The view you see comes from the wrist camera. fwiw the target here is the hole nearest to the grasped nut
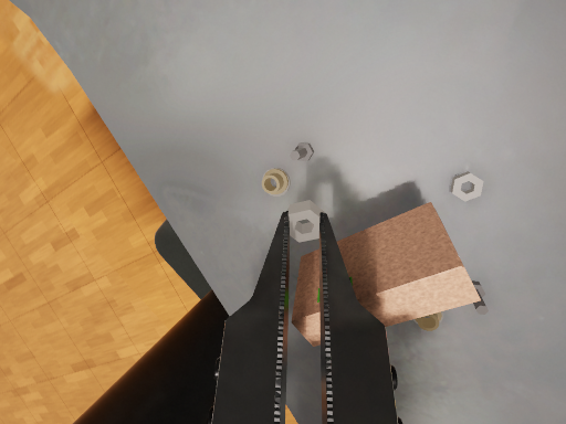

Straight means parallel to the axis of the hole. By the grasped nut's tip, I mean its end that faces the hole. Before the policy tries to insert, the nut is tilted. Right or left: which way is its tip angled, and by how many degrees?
Right, 14.3 degrees

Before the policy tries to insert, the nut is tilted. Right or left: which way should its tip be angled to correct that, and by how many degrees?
Left, 14.3 degrees

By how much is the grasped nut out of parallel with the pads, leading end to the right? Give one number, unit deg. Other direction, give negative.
45.7

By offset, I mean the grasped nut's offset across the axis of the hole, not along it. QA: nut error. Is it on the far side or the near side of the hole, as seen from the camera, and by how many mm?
Near side, 3.0 mm

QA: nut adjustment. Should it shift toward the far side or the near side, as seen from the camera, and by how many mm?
Far side, 3.0 mm

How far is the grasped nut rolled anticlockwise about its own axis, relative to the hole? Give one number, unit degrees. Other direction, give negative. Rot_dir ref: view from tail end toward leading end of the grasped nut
1.5

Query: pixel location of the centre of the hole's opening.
(334, 289)

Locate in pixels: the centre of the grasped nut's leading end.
(319, 233)

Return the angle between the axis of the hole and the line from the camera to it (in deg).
51.2

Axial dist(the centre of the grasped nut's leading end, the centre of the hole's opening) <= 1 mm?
No

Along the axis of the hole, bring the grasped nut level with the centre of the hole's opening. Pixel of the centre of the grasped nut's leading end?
(354, 281)

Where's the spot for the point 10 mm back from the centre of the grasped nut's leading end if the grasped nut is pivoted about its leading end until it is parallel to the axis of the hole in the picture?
(302, 209)

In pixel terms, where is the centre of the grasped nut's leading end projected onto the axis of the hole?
(298, 242)

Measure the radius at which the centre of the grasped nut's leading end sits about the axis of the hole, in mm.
7.8
